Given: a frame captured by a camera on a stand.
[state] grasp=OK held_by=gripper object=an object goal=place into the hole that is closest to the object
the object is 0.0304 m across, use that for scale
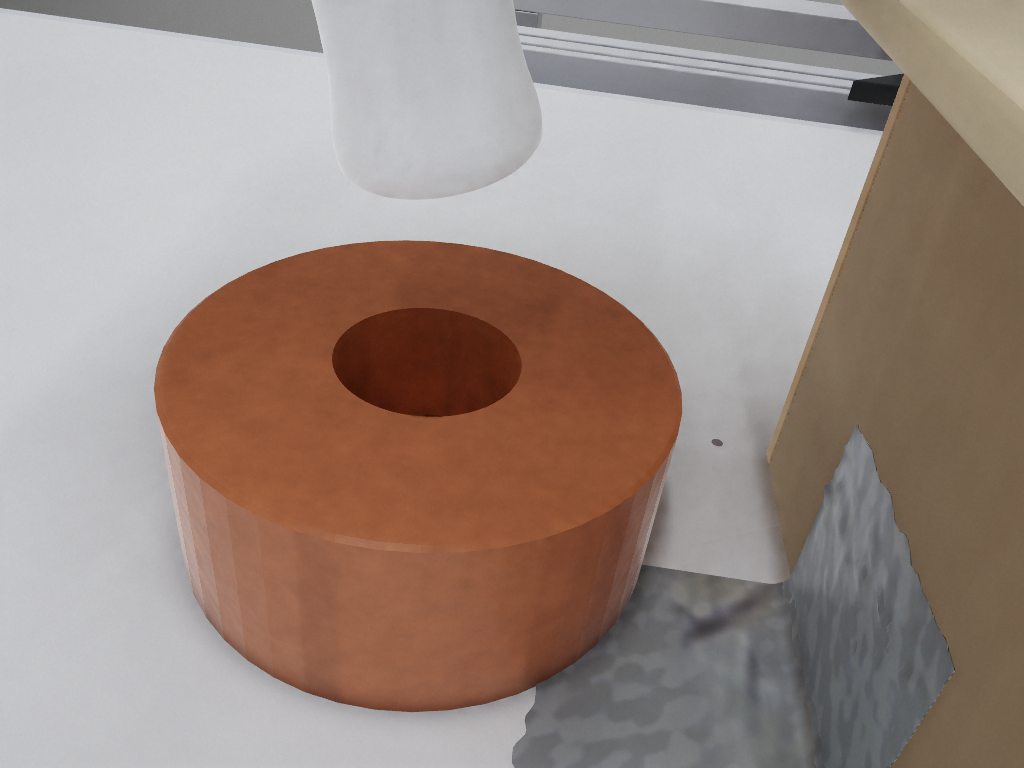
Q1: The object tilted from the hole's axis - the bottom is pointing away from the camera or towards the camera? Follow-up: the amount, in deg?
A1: Away, 5.6°
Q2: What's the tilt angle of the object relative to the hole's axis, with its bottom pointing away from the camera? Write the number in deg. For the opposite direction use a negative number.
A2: 5.6
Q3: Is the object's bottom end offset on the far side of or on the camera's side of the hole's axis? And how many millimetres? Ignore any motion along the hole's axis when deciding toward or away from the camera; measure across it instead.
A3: Far side, 3.0 mm
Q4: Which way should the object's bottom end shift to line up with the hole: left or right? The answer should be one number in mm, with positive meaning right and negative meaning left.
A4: -0.4
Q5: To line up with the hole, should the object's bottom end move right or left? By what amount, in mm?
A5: Left, 0.4 mm
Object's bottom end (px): [441, 150]
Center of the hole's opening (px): [428, 357]
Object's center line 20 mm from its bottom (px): [415, 12]
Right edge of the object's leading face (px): [543, 137]
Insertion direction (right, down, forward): [-0.10, 0.80, 0.59]
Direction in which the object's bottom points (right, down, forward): [0.12, 0.73, 0.67]
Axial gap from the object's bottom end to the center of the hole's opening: 35.3 mm
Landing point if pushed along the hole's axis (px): [431, 347]
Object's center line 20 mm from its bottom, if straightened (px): [449, 7]
